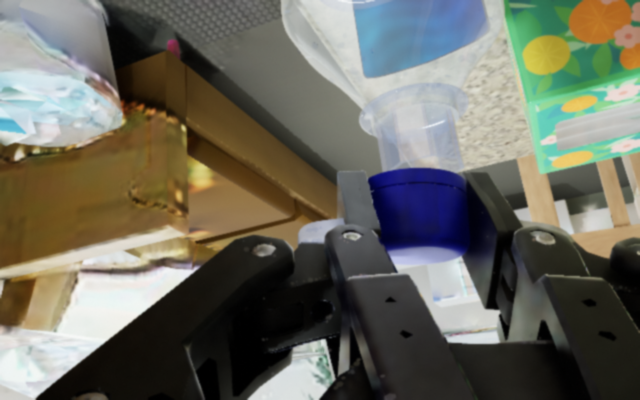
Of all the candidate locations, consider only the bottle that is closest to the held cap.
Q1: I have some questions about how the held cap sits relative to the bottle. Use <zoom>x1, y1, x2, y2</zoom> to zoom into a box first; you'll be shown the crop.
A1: <zoom>310, 110, 490, 290</zoom>
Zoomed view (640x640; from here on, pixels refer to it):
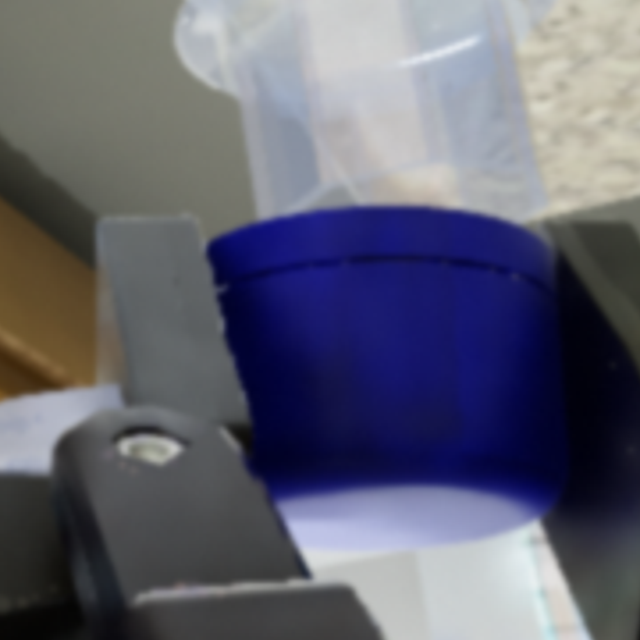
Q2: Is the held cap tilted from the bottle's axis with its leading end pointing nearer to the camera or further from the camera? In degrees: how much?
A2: Nearer, 1°
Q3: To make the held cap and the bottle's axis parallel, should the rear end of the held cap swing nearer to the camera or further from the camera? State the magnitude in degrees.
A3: Nearer, 1°
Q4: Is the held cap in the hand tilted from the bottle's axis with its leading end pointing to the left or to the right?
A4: Right
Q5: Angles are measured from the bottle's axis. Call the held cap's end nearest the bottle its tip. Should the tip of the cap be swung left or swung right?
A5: It should be swung left.
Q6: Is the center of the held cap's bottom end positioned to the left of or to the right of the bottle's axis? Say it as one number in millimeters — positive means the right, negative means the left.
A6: -3.8
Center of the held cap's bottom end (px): [365, 268]
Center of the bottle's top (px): [405, 218]
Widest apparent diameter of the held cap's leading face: 372 px
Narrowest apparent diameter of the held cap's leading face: 118 px
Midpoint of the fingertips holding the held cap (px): [351, 343]
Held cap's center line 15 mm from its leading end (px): [373, 451]
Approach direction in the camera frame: [-0.11, -0.93, 0.34]
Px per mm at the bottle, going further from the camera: 4.5
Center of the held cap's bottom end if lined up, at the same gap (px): [415, 270]
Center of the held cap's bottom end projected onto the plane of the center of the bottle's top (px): [356, 215]
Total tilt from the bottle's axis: 7°
